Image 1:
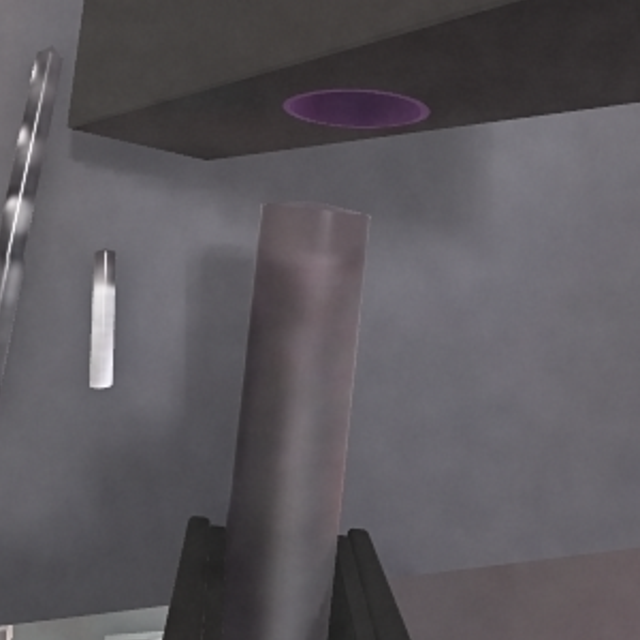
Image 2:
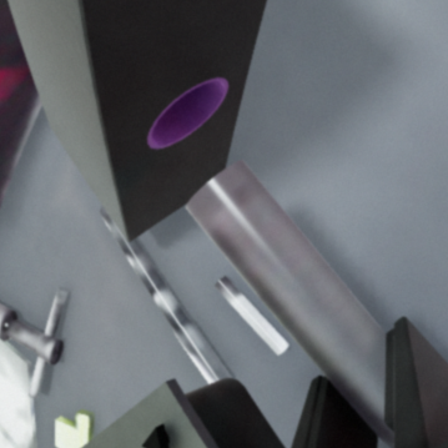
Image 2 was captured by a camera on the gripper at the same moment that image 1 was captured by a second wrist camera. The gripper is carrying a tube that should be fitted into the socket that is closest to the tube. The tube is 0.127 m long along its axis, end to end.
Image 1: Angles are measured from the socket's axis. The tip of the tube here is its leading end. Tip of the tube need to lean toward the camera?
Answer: No
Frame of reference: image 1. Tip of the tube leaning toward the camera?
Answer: Yes
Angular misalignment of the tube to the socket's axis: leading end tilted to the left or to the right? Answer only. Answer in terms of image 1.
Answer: Right
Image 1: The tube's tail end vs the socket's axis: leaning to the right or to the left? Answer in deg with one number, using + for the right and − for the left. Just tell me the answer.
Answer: -3
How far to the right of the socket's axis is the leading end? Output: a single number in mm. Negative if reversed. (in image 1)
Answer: -6
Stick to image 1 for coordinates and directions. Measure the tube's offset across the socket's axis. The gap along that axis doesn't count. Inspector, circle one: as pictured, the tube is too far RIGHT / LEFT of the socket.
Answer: Left
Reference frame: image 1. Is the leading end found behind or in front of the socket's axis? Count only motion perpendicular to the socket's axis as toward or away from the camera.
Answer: In front
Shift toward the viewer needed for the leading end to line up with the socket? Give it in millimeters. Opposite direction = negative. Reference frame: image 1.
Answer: -1
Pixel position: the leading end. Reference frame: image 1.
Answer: (316, 202)
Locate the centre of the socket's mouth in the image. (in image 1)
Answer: (355, 110)
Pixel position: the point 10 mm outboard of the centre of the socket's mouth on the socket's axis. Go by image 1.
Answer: (352, 160)
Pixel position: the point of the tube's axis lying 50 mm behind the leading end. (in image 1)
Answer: (288, 467)
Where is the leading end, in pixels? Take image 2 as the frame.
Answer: (211, 180)
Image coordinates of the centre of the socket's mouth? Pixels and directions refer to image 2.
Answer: (188, 114)
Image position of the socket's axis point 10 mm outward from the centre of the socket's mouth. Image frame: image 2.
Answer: (209, 140)
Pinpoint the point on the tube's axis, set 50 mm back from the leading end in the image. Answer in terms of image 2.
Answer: (327, 321)
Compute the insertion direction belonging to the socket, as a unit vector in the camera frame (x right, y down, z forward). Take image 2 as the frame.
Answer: [-0.63, -0.77, 0.09]
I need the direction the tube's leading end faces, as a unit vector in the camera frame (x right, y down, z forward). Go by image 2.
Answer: [-0.63, -0.77, -0.02]
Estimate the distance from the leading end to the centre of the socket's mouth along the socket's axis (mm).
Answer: 19 mm
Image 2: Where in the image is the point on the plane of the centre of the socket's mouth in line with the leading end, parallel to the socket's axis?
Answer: (172, 130)
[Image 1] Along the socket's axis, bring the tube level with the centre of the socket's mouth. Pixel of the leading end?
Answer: (322, 107)
